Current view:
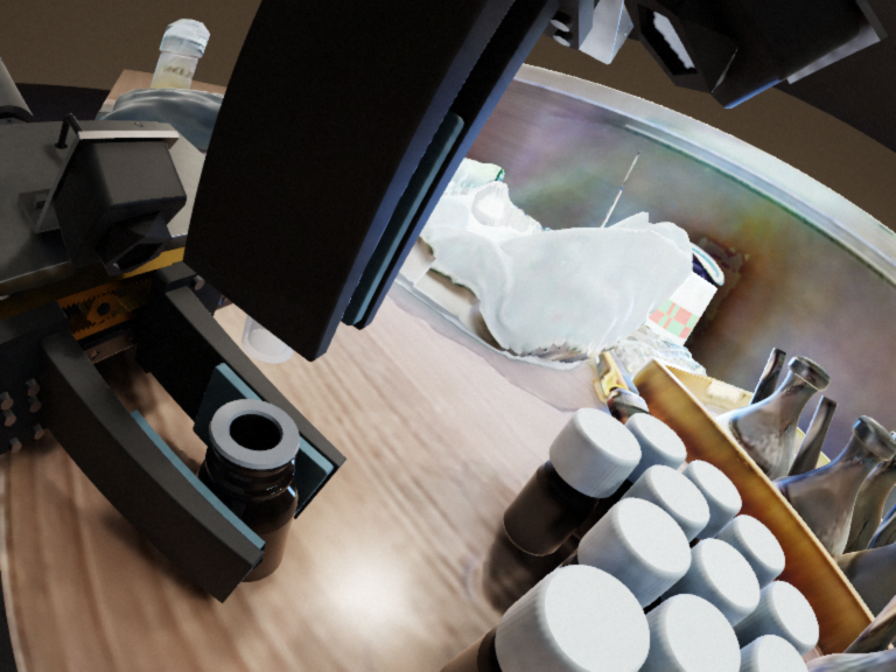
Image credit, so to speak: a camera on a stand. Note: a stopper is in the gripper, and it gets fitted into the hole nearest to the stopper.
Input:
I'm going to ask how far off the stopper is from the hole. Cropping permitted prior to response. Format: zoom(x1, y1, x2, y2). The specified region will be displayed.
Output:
zoom(180, 300, 390, 510)
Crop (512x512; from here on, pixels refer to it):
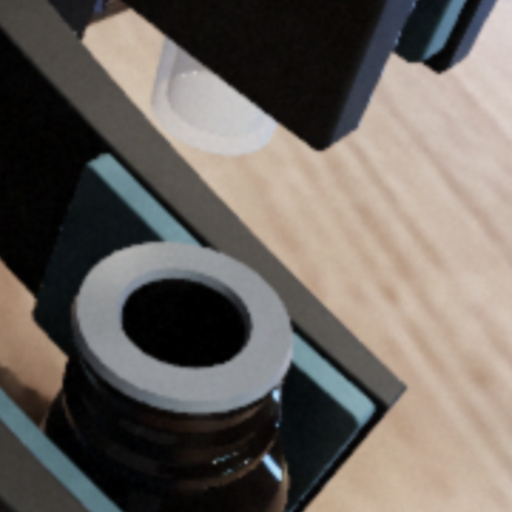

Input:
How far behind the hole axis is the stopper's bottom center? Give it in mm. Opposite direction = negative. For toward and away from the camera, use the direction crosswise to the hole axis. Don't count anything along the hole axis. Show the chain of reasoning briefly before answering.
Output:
Bottom at (212, 113), hole at (184, 316)
Gap along the axis ≈ 17.6 mm
Pushed straight in, it lands at (179, 280)
Its miss has a component of 34.1 px away from the viewer
Scale that way ≈ 8.15 px/mm
Offset = 34.1 / 8.15 = 4.2 mm
So: 4.2

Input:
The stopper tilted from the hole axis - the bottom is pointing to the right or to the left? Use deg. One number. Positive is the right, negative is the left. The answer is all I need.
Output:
-4

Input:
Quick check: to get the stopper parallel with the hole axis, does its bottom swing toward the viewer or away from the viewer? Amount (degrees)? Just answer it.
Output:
Toward, 2°

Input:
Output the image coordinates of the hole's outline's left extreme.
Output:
(121, 302)

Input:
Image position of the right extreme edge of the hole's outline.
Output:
(248, 329)

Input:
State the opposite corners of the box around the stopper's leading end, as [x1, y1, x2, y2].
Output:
[149, 73, 274, 157]

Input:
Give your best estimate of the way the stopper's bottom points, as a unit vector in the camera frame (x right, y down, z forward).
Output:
[-0.46, 0.79, 0.41]

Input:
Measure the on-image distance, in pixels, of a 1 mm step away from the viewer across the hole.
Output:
8.4
